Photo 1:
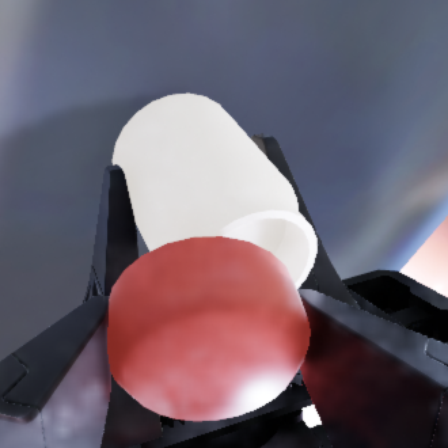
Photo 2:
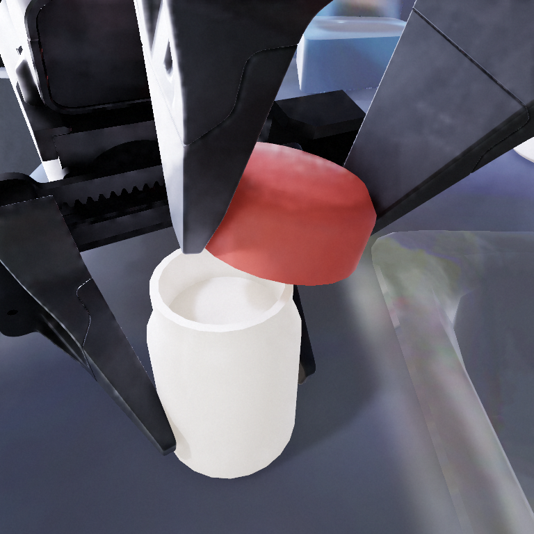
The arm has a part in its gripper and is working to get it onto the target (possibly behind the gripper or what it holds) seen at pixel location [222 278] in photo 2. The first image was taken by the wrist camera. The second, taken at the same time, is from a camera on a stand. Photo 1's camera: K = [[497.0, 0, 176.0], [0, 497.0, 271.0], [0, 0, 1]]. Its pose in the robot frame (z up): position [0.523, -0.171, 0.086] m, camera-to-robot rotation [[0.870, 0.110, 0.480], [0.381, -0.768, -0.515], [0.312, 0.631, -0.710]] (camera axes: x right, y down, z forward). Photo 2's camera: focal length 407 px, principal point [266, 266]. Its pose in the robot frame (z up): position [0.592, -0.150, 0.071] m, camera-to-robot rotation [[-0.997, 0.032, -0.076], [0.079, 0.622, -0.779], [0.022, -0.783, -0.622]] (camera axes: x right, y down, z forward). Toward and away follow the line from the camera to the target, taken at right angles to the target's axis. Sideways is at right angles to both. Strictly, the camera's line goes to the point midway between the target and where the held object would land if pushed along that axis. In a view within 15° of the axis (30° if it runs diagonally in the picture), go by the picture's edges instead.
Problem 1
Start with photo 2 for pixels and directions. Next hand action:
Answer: Swing the part's back end 13° to the left and 6° toward the viewer, pivoting on its leading end. Move the part 13 mm to the left and 8 mm toward the viewer. Then push it straight on.
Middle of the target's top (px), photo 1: [252, 271]
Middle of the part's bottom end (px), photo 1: [202, 311]
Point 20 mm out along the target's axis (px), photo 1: [293, 331]
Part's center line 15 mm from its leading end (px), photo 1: [210, 365]
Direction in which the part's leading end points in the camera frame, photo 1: [-0.07, -0.66, 0.75]
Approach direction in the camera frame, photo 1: [-0.31, -0.63, 0.71]
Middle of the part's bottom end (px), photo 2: [275, 234]
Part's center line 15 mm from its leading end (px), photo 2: [292, 176]
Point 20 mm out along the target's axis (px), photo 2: [218, 204]
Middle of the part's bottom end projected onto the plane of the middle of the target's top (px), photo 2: [274, 257]
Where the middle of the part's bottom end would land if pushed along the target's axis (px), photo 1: [191, 290]
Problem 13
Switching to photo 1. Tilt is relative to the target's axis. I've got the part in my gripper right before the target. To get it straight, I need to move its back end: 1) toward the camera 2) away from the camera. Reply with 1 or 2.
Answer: 2
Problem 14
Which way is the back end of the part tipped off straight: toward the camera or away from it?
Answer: The back end is tipped toward the camera.
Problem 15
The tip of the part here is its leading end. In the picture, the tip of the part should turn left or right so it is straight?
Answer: left
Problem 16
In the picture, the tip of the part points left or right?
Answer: right
